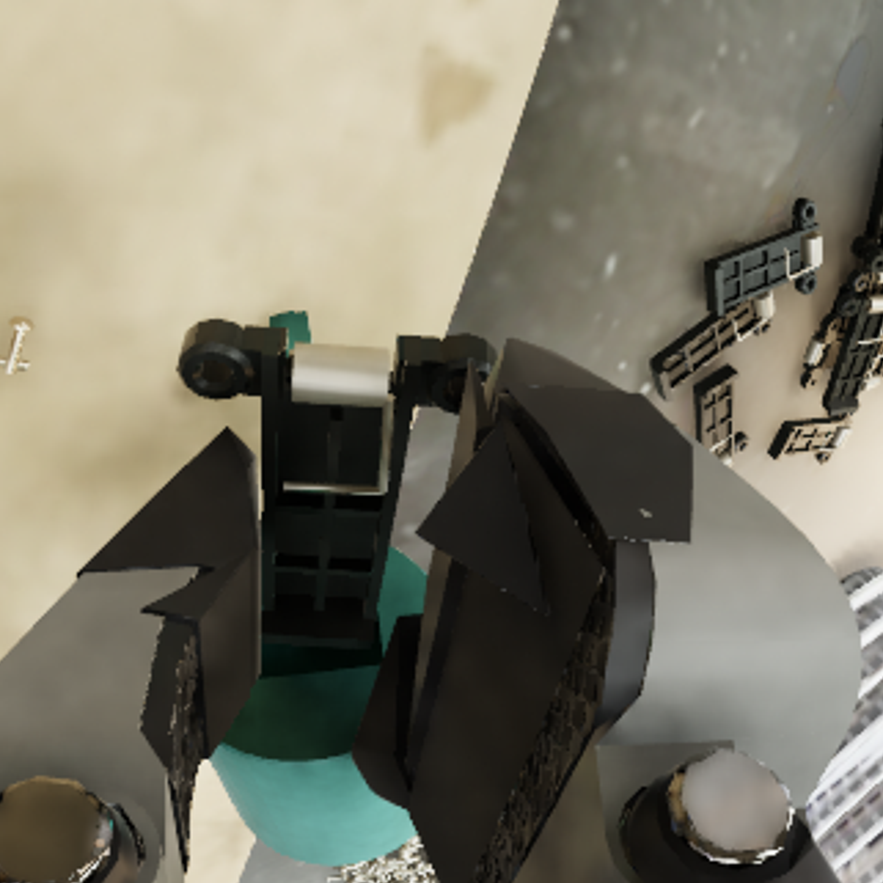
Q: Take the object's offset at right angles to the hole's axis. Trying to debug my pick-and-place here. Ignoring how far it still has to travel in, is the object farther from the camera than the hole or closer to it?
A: Closer
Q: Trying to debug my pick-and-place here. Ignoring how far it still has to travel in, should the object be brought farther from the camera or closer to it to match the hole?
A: Farther
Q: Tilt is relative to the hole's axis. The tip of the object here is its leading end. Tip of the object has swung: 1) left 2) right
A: 1
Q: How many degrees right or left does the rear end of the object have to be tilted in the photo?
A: 9° left.
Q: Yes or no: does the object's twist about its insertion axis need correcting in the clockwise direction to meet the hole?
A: No
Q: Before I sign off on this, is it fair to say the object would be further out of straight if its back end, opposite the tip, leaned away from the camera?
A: No
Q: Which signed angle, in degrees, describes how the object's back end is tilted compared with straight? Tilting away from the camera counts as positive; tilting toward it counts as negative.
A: -6°
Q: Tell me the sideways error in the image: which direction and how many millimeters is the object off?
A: Right, 1.8 mm
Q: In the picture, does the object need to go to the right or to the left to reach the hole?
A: It needs to go to the left.
